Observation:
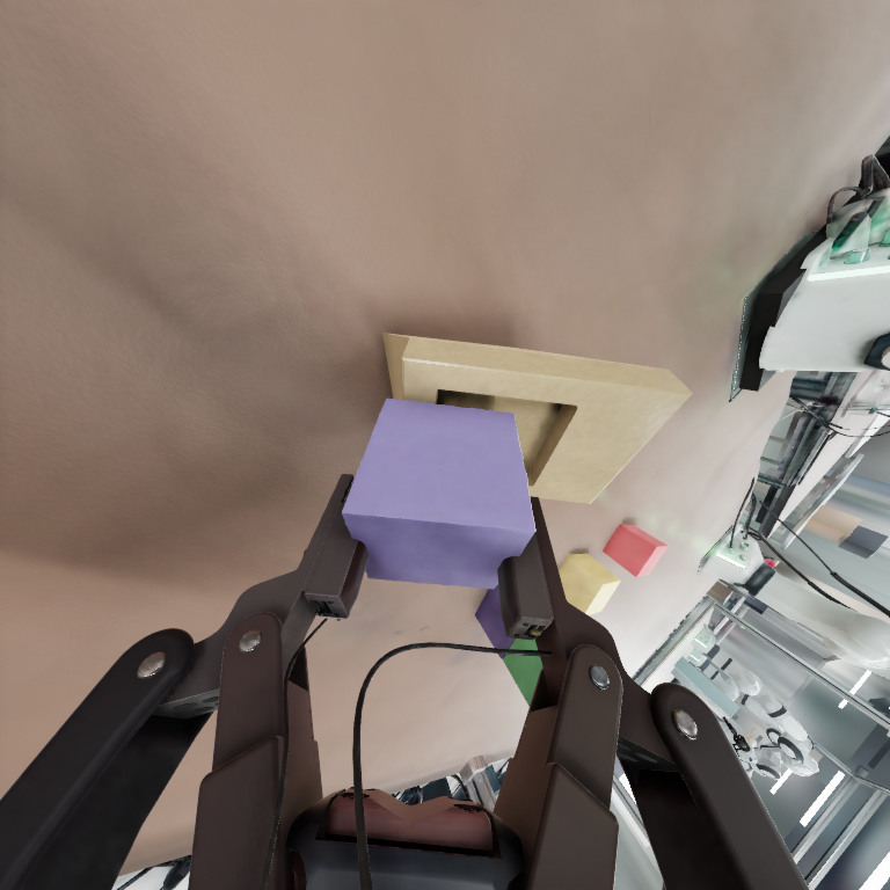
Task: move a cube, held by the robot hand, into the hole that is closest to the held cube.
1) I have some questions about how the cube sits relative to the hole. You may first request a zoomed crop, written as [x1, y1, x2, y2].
[220, 250, 670, 700]
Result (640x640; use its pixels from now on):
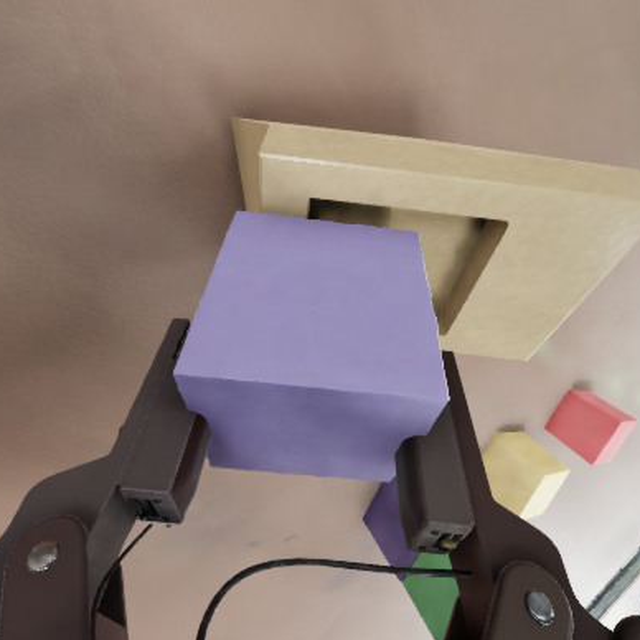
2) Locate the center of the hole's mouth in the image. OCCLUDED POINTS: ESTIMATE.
(388, 278)
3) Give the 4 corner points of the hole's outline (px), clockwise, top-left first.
(308, 196), (511, 221), (445, 336), (298, 319)
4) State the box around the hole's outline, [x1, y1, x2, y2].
[298, 196, 511, 336]
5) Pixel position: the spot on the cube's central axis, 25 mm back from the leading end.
(315, 335)
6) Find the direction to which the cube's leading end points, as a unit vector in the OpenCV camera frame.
[0.07, -0.71, 0.70]
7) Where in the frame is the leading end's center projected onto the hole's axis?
(388, 281)
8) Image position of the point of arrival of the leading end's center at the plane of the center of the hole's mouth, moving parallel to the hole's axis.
(320, 277)
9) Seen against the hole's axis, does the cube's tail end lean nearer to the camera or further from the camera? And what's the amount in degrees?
0°
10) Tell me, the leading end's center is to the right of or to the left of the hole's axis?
left
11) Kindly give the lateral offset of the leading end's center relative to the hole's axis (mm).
25.2
